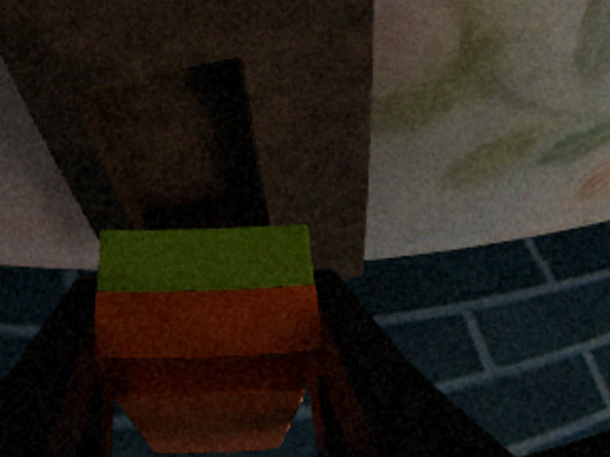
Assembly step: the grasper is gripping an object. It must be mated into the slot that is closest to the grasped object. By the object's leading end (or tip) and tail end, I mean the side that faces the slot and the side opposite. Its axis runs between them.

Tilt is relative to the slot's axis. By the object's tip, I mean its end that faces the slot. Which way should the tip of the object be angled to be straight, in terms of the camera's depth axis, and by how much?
Away from the camera, 4°
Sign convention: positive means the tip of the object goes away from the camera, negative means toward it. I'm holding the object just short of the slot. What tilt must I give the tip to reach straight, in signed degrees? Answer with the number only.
4
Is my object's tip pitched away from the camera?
No.
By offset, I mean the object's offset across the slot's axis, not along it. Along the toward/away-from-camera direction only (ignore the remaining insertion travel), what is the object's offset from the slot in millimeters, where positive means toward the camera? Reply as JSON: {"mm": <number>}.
{"mm": -2}
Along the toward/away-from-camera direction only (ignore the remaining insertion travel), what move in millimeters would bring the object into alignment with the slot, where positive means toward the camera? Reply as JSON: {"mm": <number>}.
{"mm": 2}
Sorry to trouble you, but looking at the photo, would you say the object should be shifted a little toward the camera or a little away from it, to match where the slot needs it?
toward
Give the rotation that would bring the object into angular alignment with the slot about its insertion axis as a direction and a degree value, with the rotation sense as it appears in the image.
anticlockwise 7 deg
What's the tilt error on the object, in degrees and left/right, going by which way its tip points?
7° right
